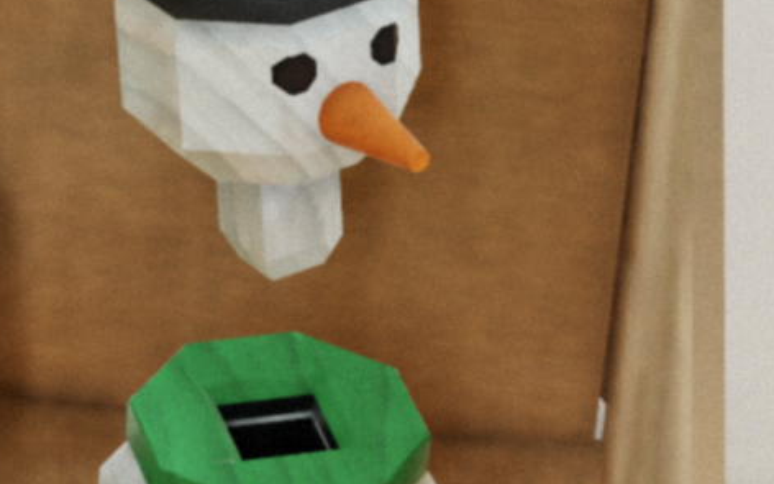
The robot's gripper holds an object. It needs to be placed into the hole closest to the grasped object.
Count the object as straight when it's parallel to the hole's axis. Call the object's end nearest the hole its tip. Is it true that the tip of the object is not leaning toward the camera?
No
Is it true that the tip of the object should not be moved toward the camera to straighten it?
Yes
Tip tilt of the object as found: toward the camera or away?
As found, the tip is tilted 5° toward the camera.
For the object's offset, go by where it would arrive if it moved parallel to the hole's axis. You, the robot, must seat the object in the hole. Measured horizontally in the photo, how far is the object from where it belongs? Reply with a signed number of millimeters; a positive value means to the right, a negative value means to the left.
-0.8 mm
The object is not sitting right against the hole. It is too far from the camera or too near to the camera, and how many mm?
Too far from the camera, by 2.8 mm.
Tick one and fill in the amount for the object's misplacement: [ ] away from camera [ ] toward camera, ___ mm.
Away from camera, 2.8 mm
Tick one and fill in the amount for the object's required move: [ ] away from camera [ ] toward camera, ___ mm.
Toward camera, 2.8 mm
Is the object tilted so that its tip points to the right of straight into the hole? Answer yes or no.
yes
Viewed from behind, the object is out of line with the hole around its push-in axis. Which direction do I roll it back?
Clockwise
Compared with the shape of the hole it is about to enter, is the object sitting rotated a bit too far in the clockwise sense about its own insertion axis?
No
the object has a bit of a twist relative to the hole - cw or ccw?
ccw
